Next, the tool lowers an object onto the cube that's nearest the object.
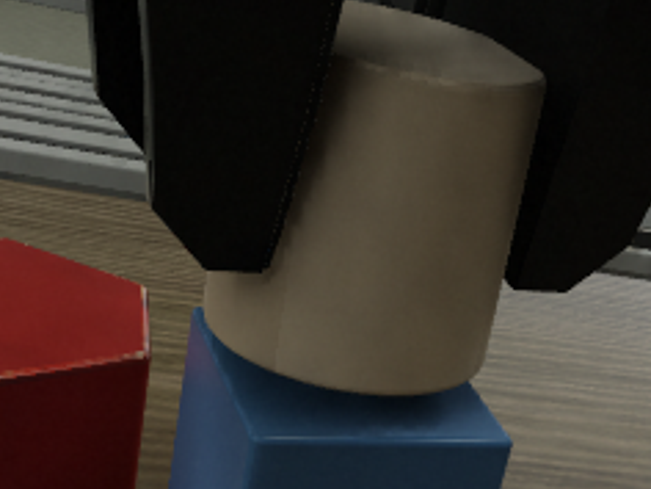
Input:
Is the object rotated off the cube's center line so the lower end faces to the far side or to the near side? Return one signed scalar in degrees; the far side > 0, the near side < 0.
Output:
-1.6
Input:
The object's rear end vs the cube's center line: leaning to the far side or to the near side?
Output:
far side
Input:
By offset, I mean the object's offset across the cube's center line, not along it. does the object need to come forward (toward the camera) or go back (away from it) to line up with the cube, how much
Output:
forward, 1.7 mm
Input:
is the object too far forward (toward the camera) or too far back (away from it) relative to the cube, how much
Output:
too far back, 1.7 mm
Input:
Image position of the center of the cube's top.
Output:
(349, 370)
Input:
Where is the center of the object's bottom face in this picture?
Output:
(346, 335)
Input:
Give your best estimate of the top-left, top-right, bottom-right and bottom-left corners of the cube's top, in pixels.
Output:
(188, 302), (426, 317), (519, 443), (251, 438)
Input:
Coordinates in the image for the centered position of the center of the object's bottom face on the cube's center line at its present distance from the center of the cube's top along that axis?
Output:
(355, 344)
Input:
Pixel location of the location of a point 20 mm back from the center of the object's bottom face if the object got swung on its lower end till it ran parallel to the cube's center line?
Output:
(382, 149)
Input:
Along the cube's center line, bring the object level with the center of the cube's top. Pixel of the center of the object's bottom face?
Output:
(341, 361)
